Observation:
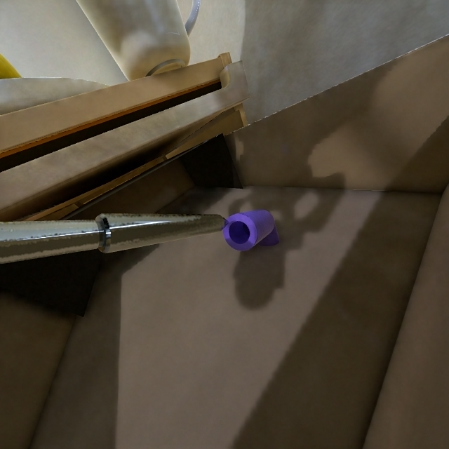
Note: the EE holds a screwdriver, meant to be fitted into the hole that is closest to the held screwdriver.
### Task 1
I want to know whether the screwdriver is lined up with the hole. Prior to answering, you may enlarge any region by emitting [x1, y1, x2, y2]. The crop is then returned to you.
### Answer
[160, 170, 260, 270]
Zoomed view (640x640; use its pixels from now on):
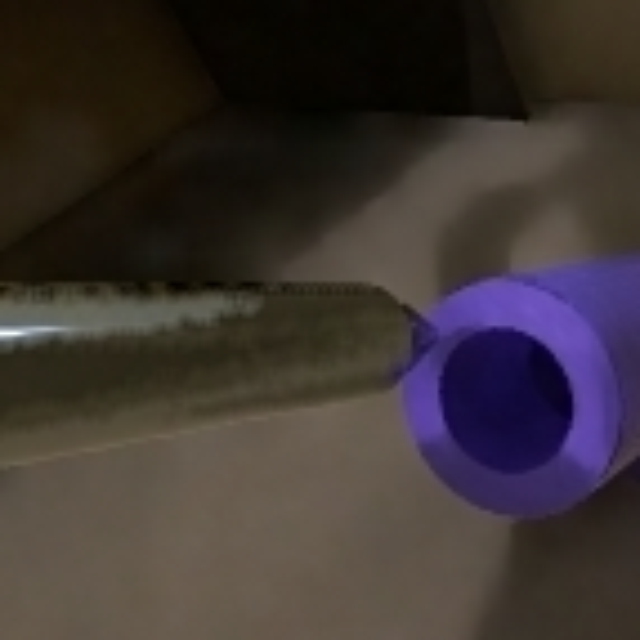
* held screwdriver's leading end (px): [437, 334]
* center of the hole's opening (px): [503, 401]
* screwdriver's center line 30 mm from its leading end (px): [195, 356]
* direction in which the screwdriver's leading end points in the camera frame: [0.54, -0.06, 0.84]
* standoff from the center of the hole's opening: 6.5 mm
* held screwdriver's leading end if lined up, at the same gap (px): [472, 415]
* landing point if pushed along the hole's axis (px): [470, 325]

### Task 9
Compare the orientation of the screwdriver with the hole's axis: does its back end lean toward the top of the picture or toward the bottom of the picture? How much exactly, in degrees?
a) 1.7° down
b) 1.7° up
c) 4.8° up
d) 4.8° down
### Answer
c

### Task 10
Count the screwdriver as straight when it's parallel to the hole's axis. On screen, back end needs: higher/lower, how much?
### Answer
Lower, 4.8°

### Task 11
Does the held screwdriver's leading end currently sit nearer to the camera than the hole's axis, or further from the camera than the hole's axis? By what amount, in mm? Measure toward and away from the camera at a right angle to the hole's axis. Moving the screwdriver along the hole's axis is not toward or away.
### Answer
further, 0.6 mm

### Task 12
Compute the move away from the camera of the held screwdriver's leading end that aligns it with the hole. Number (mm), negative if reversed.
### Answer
-0.6

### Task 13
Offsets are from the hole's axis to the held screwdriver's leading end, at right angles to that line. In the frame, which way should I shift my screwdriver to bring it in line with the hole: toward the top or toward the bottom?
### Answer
bottom

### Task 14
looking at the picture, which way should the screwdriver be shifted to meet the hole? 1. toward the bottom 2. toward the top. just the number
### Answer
1

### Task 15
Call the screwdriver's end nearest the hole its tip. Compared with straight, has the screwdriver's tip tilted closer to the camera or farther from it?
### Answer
Farther from the camera.

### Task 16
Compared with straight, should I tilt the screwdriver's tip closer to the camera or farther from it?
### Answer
Closer to the camera.
